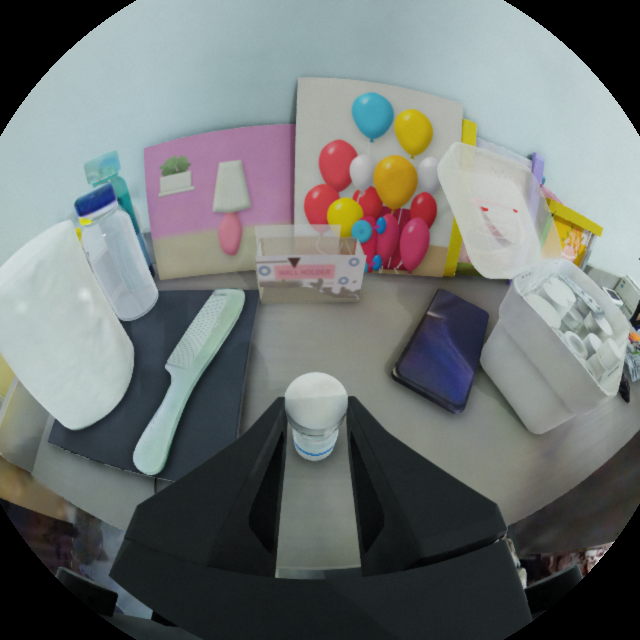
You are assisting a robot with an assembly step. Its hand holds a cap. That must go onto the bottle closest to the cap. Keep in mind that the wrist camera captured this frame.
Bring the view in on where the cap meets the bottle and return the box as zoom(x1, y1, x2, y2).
zoom(250, 360, 370, 480)
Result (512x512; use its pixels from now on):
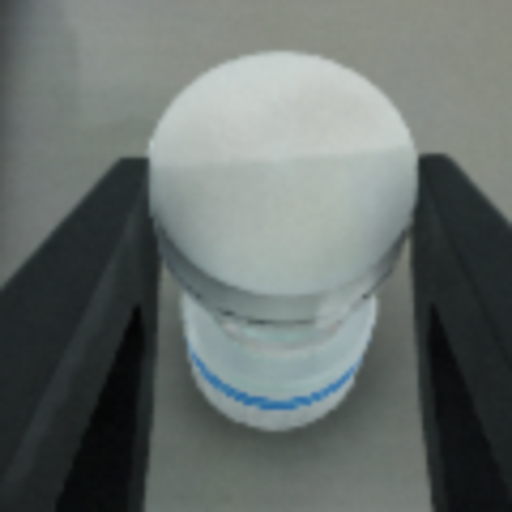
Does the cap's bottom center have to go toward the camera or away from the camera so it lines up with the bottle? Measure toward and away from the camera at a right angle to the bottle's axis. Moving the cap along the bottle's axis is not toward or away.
away
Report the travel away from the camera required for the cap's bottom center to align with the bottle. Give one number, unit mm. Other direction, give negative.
6
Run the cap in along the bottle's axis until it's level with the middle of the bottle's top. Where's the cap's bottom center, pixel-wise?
[273, 318]
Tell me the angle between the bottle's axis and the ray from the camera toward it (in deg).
19°
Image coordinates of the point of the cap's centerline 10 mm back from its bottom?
[282, 175]
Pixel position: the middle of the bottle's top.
[281, 281]
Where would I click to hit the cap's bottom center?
[280, 211]
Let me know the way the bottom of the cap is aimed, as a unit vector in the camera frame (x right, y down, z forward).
[-0.04, 0.66, 0.75]
